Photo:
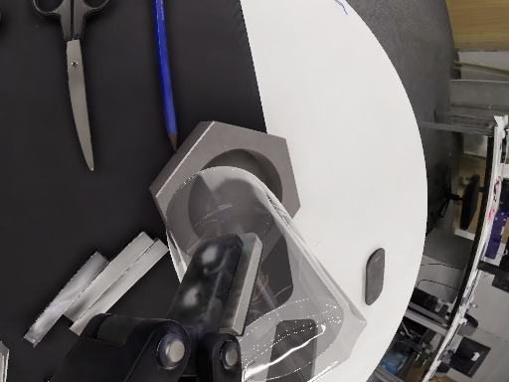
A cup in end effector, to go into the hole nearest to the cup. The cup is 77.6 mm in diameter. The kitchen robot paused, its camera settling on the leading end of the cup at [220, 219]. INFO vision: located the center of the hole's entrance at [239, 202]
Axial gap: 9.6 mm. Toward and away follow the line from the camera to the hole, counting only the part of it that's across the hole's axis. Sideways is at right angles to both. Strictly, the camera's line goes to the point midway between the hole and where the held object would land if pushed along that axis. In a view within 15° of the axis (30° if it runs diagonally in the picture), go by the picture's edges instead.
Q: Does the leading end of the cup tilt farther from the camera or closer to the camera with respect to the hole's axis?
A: Farther
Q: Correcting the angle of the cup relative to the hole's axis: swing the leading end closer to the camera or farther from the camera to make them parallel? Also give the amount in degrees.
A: 6 deg closer
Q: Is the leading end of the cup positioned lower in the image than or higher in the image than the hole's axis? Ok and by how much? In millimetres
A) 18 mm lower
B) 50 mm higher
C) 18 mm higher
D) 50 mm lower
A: A
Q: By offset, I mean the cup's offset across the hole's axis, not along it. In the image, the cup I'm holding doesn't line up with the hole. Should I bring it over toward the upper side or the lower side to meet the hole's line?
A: upper
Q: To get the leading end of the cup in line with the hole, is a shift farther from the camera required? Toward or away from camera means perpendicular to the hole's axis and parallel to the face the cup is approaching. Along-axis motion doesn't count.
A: Yes
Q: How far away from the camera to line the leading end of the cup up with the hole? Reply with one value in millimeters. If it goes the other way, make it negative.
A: 12
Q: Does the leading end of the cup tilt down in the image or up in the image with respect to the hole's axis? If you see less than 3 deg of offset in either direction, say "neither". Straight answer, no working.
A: Up
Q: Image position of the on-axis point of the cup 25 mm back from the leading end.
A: [229, 237]
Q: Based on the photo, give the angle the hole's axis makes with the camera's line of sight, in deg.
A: 33
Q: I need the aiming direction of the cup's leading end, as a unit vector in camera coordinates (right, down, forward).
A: [-0.33, -0.35, 0.88]
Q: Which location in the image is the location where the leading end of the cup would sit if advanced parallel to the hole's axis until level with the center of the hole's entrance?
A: [215, 215]
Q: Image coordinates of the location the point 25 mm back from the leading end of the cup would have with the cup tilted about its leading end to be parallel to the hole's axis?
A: [237, 231]
